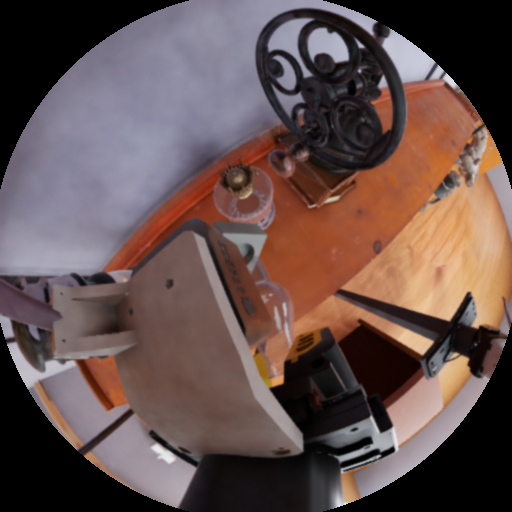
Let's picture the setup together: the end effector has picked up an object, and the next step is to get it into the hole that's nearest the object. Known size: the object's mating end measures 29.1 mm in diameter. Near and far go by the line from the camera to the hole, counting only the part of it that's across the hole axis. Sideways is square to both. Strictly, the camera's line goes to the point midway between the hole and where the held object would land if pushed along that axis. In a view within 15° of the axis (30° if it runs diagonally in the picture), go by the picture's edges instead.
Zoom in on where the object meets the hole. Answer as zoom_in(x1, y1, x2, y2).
zoom_in(210, 220, 360, 370)
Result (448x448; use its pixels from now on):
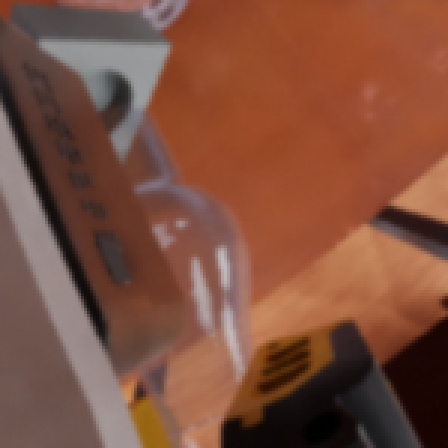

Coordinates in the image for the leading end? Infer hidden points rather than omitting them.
(113, 130)

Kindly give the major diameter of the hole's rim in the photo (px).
97 px

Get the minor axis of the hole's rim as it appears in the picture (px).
66 px

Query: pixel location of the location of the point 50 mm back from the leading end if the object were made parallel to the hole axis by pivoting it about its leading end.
(199, 241)

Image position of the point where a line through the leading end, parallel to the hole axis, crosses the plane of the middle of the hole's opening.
(96, 107)

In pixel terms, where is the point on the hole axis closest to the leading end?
(107, 133)

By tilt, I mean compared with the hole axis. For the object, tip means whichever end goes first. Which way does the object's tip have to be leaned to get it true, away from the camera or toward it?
Away

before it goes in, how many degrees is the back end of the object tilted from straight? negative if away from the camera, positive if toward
-5°

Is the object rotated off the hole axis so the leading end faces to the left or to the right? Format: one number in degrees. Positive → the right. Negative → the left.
15

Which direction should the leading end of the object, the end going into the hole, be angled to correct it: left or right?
left
